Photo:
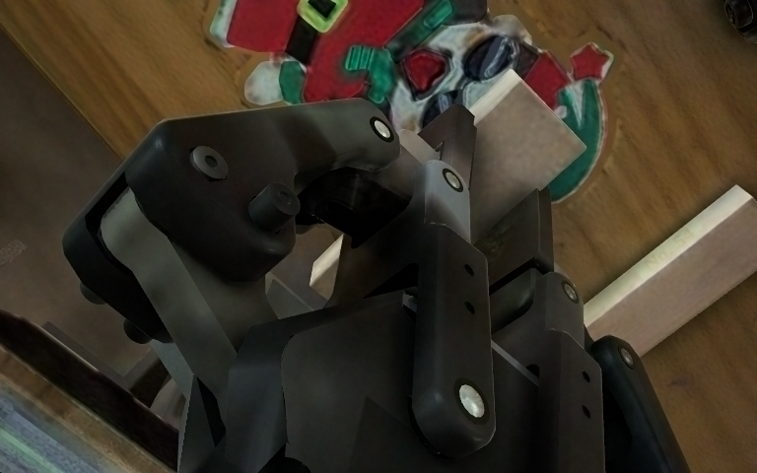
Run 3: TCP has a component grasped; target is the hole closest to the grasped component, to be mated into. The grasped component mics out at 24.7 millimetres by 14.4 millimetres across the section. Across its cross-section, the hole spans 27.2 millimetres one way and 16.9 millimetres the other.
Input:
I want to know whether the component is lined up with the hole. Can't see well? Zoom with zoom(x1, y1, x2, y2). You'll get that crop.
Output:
zoom(220, 90, 600, 470)
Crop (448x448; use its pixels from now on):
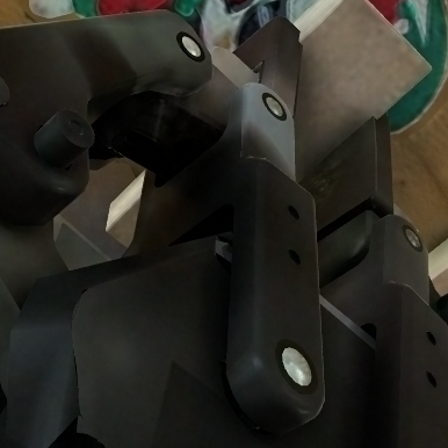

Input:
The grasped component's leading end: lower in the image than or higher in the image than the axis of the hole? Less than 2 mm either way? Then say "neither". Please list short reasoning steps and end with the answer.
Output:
Leading end at (146, 249), hole at (98, 272)
Gap along the axis ≈ 15.5 mm
Pushed straight in, it lands at (102, 289)
Its miss has a component of 15.3 px toward the bottom of the picture
Scale that way ≈ 4.1 px/mm
Offset = 15.3 / 4.1 = 3.7 mm
=> lower

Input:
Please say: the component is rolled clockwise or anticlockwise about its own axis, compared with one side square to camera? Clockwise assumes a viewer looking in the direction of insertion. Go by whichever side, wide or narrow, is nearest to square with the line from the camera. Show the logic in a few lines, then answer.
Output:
Across its leading end, its midline runs from (106, 217) to (183, 281)
Square to the camera, that would run from (110, 211) to (181, 288)
So it's rolled about 18° anticlockwise
=> anticlockwise

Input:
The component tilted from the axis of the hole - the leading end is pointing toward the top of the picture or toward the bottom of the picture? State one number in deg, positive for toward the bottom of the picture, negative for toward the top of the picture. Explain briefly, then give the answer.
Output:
Leading end at (146, 249)
50 mm back along its center line: (300, 104)
If it were straight, that would be at (302, 107)
The difference has a component of 3.6 px toward the top of the picture
At about 4.56 px/mm, that's 3.6 / 4.56 = 0.8 mm
Its tail end leans asin(0.8 / 50) = 1° that way, so its leading end points toward the bottom of the picture
=> 1

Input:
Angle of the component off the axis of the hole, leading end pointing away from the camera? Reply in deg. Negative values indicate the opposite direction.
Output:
-1

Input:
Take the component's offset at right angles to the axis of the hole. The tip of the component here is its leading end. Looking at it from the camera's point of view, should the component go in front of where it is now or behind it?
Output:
behind

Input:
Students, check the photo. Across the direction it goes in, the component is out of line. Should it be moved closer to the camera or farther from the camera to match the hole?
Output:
Farther
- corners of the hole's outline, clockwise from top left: (63, 222), (141, 289), (135, 325), (50, 253)
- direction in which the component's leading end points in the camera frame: [-0.69, 0.67, 0.28]
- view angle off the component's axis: 68°
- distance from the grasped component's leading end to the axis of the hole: 6.1 mm
